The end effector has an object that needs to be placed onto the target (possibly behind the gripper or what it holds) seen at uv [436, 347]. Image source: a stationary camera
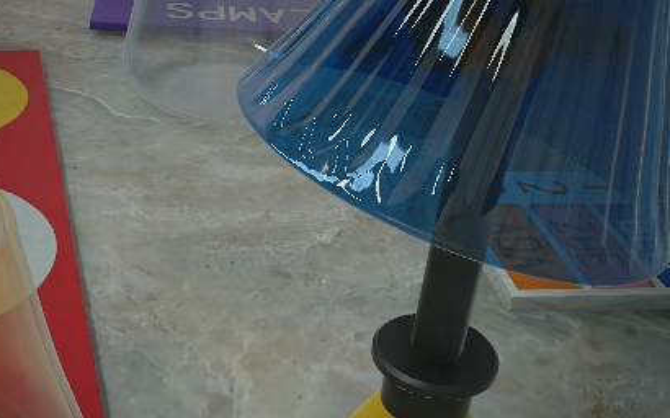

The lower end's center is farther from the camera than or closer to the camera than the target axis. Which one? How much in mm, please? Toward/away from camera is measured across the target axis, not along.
Farther, 9 mm
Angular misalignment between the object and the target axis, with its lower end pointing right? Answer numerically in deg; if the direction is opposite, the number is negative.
-12
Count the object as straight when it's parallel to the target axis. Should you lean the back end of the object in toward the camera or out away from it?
toward
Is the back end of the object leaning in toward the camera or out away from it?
away
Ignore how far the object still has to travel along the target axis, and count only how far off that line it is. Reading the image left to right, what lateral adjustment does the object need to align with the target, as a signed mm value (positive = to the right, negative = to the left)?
+6 mm
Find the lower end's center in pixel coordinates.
(449, 159)
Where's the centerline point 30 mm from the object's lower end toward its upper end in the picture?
(510, 27)
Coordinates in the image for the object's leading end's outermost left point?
(242, 76)
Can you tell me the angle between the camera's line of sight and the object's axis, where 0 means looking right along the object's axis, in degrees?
72 deg
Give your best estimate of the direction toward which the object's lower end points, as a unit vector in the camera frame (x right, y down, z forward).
[-0.31, 0.83, 0.46]
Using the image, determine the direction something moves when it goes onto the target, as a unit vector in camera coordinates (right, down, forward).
[-0.07, 0.84, 0.53]
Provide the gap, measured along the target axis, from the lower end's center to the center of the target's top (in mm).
42 mm
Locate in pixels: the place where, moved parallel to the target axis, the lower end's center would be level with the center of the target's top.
(417, 320)
